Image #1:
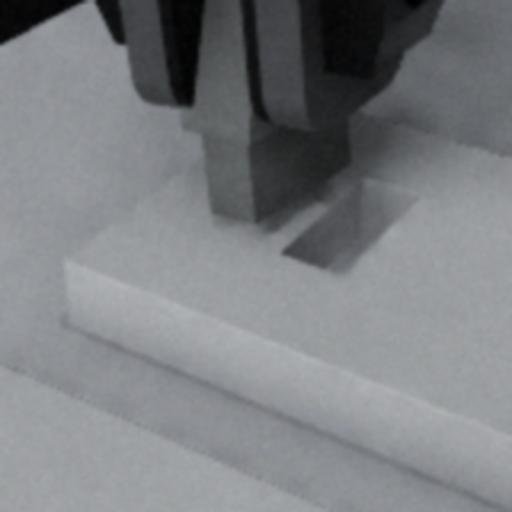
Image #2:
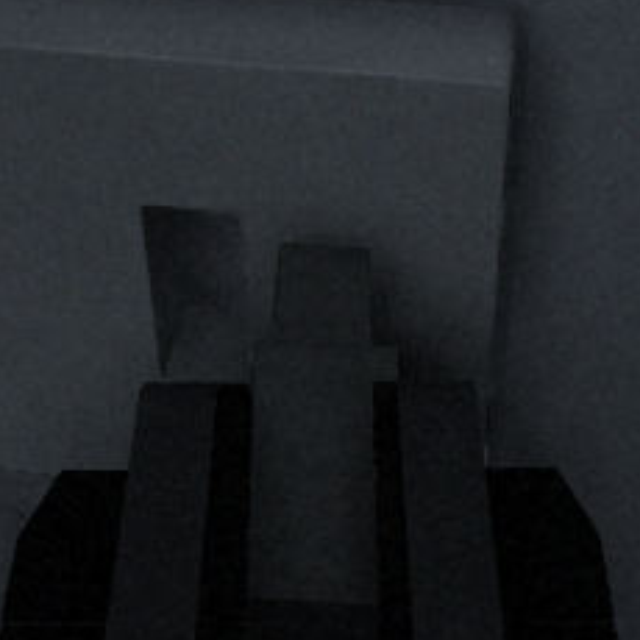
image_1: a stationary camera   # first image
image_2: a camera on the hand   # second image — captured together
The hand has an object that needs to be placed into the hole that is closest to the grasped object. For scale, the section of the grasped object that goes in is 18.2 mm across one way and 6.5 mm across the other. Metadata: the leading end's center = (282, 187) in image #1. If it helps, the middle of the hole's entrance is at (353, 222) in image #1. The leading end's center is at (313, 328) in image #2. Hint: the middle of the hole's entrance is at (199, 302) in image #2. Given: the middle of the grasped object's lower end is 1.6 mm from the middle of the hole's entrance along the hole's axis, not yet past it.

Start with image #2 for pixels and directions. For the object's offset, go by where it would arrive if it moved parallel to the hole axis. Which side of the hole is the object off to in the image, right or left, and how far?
Right, 9.0 mm

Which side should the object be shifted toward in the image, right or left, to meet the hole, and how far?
Left, 9.0 mm

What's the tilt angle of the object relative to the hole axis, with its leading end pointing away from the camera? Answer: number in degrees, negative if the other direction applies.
0.0

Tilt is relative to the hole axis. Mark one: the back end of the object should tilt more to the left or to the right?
left

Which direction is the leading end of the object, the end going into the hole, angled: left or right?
left

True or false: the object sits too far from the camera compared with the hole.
False

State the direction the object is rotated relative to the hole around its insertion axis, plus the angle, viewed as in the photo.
clockwise, 6.6°
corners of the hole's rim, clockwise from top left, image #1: (279, 252), (364, 176), (422, 195), (340, 274)
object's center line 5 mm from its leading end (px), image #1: (279, 147)
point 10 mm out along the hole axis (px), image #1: (358, 144)
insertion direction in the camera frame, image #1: [-0.03, 0.80, 0.60]
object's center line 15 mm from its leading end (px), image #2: (311, 498)
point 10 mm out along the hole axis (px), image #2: (170, 403)
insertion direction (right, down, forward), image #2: [0.15, -0.59, 0.79]
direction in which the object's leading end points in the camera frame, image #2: [0.01, -0.62, 0.79]
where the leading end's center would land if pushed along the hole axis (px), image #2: (317, 312)
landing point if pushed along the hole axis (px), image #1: (282, 199)

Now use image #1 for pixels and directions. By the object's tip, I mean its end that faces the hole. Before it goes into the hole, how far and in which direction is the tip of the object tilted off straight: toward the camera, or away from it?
5.4° toward the camera
